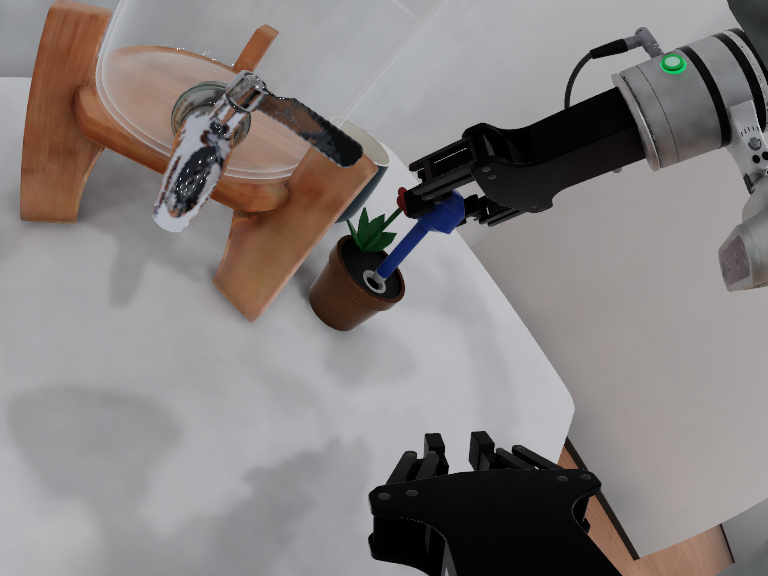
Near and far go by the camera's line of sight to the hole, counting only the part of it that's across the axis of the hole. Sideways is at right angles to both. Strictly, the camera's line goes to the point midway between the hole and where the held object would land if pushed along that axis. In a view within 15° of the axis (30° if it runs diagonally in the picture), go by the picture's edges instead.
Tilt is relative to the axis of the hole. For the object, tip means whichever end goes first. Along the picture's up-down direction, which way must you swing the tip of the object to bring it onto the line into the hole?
Upward
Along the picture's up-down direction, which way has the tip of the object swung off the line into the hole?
Downward
